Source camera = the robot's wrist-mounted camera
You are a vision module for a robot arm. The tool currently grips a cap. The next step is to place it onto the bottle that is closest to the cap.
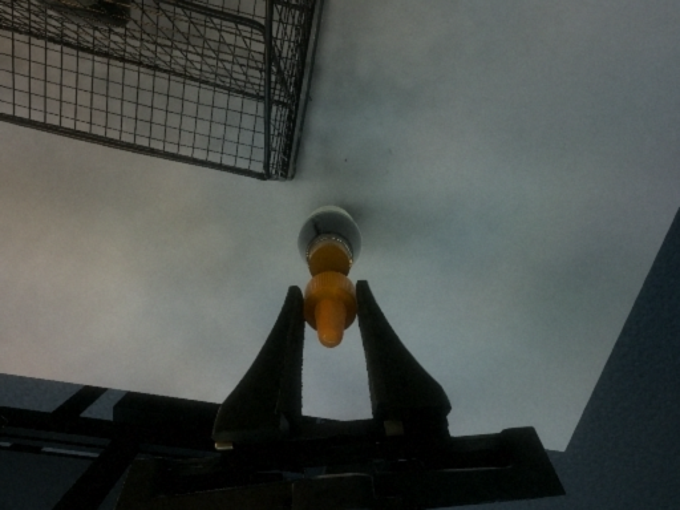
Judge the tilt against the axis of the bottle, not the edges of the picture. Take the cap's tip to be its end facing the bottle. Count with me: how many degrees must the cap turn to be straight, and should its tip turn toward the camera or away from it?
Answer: 5 degrees, away from the camera.

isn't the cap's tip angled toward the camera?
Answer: yes

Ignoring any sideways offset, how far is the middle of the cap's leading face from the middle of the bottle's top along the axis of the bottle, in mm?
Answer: Hard to tell from this far: probably 2 to 20 mm. A closer look would help.
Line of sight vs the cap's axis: 27°
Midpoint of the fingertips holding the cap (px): (329, 293)
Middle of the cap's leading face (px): (330, 294)
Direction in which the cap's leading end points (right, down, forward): [-0.04, -0.32, 0.95]
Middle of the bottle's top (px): (329, 266)

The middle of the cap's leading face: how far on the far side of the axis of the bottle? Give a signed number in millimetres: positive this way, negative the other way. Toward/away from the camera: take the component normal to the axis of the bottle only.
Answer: 16.9
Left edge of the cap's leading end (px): (304, 294)
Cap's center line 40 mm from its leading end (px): (330, 333)
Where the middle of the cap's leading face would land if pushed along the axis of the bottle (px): (330, 292)
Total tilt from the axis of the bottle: 5°
